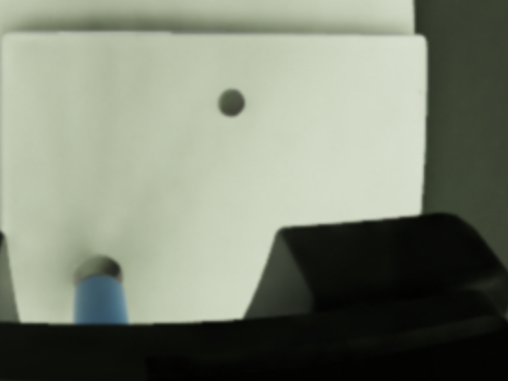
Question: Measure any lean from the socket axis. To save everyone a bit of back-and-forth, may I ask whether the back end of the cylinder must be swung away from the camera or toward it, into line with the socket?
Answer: Toward
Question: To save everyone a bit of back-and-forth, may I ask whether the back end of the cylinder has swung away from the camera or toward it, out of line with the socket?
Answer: Away
